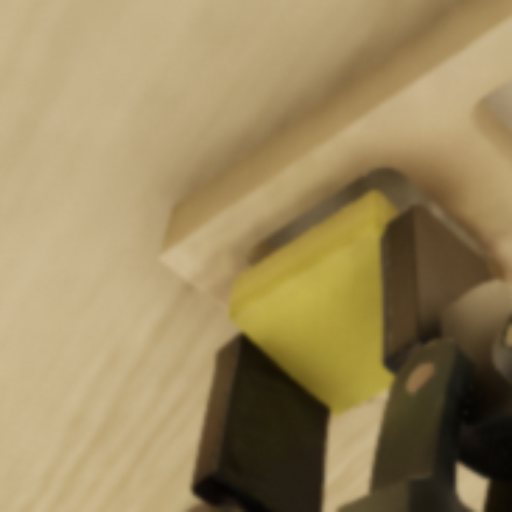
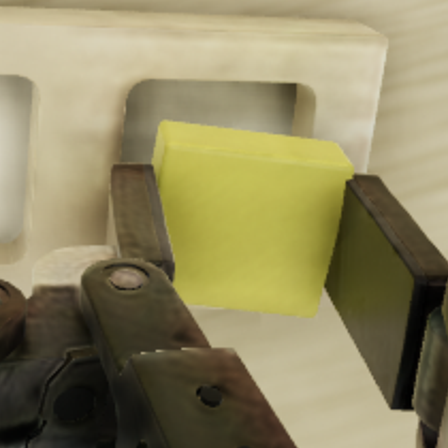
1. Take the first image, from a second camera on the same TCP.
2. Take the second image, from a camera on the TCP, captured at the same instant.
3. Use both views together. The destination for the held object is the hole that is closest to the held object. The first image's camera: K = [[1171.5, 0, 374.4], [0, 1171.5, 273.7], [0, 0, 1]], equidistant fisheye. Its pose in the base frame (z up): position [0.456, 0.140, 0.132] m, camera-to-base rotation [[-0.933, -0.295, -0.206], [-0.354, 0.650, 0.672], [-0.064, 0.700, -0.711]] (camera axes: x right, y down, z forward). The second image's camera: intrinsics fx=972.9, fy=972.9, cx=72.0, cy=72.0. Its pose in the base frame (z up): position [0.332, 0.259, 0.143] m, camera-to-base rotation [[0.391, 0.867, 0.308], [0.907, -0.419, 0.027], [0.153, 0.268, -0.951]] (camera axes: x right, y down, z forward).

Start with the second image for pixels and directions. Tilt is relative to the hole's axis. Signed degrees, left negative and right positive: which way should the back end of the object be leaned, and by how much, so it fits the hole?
+7.2°
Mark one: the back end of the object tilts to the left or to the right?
left
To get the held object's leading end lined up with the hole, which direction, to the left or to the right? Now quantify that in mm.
1.8 mm left
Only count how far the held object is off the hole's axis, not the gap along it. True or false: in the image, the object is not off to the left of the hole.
True
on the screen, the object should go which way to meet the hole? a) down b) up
b
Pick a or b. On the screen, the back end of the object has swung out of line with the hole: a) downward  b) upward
a
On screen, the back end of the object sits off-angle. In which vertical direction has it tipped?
Down
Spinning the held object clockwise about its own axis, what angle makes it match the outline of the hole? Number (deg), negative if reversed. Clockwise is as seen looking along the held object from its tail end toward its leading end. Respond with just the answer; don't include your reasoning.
-3.7
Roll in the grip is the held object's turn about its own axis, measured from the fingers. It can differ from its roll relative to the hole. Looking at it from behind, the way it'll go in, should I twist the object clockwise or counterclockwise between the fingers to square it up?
counterclockwise
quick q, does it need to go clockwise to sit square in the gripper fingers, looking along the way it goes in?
no
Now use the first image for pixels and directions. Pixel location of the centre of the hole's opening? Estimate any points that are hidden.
[379, 270]
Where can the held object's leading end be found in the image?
[355, 288]
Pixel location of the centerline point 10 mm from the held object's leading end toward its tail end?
[353, 325]
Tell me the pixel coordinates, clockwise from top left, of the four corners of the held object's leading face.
[231, 277], [376, 184], [479, 298], [337, 379]
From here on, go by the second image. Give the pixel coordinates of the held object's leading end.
[232, 205]
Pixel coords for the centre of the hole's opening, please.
[214, 175]
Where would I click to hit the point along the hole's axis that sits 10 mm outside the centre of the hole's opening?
[230, 197]
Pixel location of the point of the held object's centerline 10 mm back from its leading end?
[243, 232]
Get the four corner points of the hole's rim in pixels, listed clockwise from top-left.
[127, 77], [320, 83], [293, 266], [109, 266]
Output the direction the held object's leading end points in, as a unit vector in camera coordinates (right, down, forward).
[-0.03, -0.32, 0.95]
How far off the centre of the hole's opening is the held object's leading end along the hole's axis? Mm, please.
5.8 mm
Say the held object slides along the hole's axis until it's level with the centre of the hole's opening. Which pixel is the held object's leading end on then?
[222, 192]
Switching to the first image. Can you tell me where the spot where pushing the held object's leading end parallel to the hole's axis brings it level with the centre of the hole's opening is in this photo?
[358, 264]
